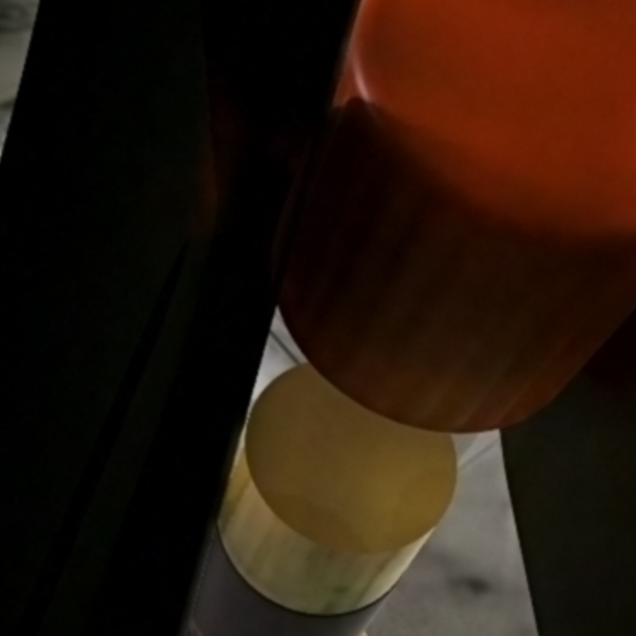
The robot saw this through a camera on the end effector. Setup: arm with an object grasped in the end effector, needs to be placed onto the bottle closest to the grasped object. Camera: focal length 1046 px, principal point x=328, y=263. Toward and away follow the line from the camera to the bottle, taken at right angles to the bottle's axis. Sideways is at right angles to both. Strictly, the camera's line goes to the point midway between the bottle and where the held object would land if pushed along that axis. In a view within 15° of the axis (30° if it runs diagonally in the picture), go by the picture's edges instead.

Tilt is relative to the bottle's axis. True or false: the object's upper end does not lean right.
false
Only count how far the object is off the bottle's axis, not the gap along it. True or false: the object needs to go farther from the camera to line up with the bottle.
True
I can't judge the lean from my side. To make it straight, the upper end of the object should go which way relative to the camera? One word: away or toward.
away
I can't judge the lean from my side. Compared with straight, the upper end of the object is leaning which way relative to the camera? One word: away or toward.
toward
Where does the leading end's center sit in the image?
x=431, y=283
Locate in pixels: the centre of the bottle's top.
x=353, y=449
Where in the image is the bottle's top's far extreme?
x=393, y=370
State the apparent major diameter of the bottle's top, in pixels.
219
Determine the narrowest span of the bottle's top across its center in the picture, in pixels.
186
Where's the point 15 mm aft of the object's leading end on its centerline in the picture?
x=509, y=152
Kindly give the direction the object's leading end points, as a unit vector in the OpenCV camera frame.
[-0.23, 0.54, 0.81]
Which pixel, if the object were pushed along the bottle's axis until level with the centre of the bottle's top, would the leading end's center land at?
x=338, y=465
